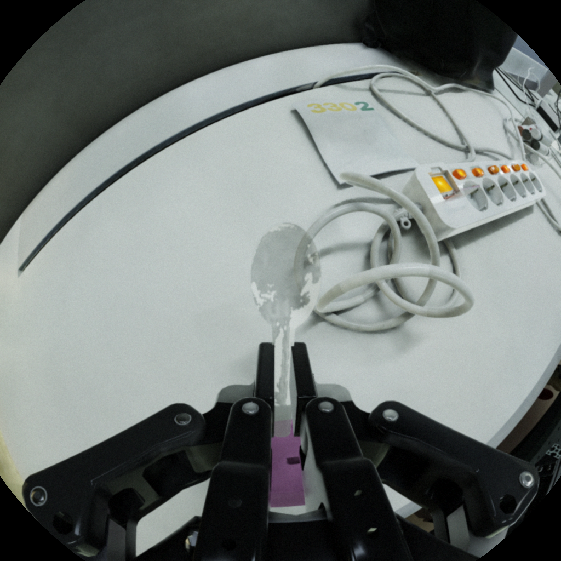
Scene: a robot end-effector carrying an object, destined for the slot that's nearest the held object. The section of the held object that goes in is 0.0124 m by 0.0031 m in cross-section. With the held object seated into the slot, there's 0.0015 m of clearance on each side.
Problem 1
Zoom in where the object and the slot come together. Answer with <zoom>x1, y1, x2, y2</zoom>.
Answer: <zoom>230, 390, 330, 490</zoom>
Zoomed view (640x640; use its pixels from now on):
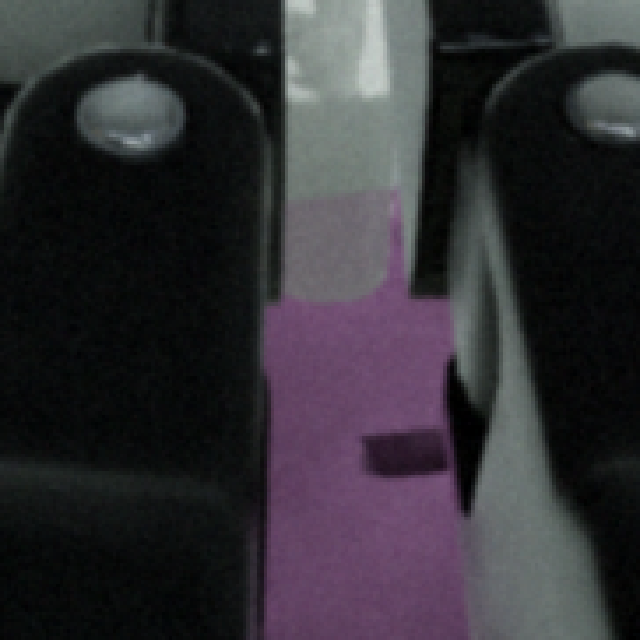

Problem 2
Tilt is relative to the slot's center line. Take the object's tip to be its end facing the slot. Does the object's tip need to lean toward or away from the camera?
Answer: It needs to lean toward the camera.

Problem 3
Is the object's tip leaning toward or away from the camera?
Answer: It's leaning away from the camera.

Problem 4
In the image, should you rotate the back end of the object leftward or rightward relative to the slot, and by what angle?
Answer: Leftward, 13°

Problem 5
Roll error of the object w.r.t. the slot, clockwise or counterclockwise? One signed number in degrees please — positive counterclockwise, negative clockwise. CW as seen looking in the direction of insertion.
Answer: -7

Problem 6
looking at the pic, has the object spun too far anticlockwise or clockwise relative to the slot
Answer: clockwise

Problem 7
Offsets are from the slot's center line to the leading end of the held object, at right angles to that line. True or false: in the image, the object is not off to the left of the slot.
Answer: False

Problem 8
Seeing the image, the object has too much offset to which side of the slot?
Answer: The left

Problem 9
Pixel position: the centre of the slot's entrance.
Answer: x=431, y=451

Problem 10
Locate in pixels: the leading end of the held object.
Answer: x=316, y=294

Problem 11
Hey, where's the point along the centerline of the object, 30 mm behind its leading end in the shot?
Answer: x=327, y=91

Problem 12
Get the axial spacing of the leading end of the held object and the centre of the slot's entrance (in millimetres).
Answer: 34.6 mm

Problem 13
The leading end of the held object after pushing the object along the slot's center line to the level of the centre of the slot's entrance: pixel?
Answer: x=382, y=457
